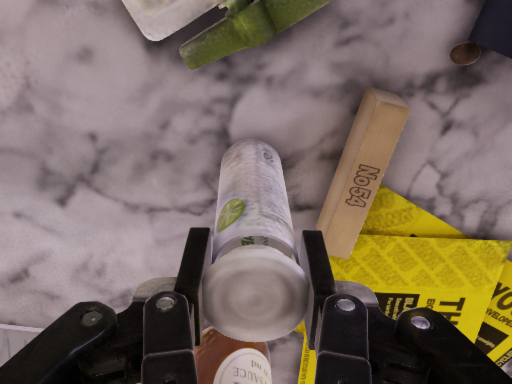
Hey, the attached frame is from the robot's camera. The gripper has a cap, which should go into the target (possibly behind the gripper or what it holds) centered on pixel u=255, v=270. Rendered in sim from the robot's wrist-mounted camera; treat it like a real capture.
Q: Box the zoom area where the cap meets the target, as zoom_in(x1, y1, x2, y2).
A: zoom_in(200, 210, 340, 350)
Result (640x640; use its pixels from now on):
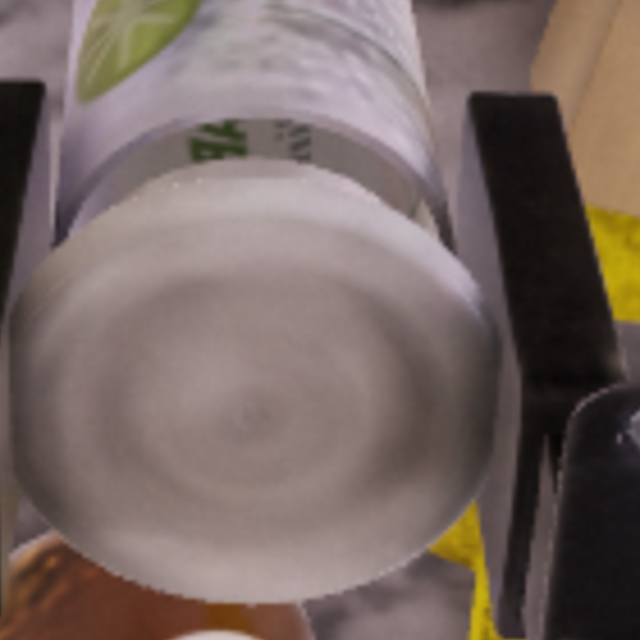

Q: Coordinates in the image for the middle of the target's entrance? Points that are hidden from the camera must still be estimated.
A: (252, 277)

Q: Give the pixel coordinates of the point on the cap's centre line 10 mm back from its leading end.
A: (250, 408)

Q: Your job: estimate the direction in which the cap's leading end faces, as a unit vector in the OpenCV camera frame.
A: [0.00, -0.45, 0.89]

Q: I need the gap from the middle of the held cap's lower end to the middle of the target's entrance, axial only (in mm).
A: 2.7 mm

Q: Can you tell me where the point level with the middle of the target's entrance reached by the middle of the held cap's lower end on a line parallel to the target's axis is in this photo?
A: (250, 294)

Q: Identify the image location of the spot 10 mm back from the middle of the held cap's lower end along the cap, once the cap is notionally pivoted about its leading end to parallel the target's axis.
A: (253, 411)

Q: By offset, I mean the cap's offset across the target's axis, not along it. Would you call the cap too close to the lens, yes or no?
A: No

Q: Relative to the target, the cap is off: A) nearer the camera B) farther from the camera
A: B

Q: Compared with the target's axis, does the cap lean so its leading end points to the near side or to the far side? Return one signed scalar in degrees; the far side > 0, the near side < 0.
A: 2
